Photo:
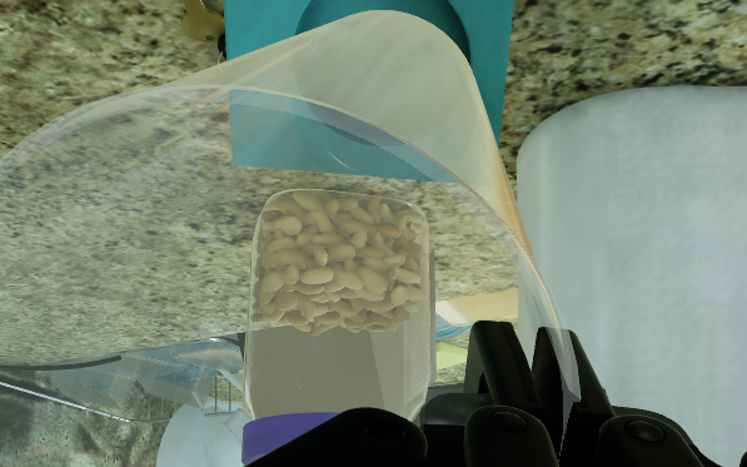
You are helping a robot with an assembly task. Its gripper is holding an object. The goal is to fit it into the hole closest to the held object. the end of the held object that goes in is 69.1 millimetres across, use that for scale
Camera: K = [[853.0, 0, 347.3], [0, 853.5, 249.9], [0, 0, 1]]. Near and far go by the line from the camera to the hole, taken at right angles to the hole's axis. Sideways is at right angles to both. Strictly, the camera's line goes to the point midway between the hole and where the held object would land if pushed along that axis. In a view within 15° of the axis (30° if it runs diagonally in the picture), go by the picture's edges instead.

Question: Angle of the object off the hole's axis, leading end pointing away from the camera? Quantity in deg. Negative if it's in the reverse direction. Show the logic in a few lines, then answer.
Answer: If it were straight, the object would be seen about 20° from end-on
It's seen about 18° from end-on
Its rear end leans 20 - 18 = 2° towards the camera, so its leading end points away from the camera
Answer: 2
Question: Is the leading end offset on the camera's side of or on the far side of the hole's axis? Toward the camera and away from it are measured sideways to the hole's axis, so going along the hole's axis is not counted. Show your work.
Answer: Leading end at x=385, y=101, hole at x=379, y=62
Gap along the axis ≈ 27.4 mm
Pushed straight in, it lands at x=395, y=79
Its miss has a component of 8.7 px away from the camera
Scale that way ≈ 2.5 px/mm
Offset = 8.7 / 2.5 = 3.5 mm
Answer: Far side
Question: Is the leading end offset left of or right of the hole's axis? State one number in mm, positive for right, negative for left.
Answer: 8.3
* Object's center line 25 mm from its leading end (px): x=375, y=122
